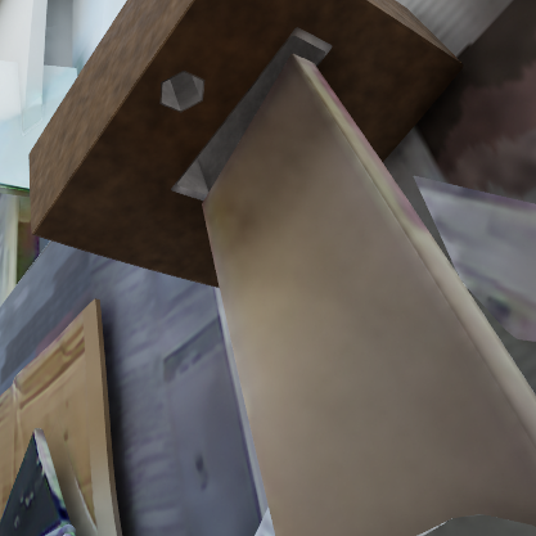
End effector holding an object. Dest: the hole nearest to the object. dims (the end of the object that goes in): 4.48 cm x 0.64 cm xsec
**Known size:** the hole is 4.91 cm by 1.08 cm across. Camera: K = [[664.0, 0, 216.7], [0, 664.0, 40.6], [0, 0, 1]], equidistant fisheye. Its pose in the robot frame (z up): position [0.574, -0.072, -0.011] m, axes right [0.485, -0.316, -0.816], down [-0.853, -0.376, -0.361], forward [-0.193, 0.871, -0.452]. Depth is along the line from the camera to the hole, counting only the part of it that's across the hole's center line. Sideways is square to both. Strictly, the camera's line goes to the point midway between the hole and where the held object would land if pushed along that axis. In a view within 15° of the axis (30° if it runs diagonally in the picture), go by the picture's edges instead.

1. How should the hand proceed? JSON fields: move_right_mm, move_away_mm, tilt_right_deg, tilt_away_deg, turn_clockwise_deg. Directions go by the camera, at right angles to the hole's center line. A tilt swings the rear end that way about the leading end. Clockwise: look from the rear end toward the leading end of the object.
{"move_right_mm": -0.1, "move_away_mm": -2.2, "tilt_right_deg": 2, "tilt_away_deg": 11, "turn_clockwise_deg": 5}
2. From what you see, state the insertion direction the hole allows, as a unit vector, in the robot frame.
[0.14, 0.99, 0.00]
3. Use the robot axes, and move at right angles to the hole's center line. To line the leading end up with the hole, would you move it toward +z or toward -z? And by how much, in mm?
+z, 1.9 mm
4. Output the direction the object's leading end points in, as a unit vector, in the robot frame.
[0.05, 0.98, -0.18]
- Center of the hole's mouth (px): (249, 121)
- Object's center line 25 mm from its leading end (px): (278, 190)
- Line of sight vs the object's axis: 31°
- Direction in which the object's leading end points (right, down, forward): [-0.14, -0.35, 0.93]
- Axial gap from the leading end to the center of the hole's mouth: 2.9 mm
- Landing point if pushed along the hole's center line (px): (252, 127)
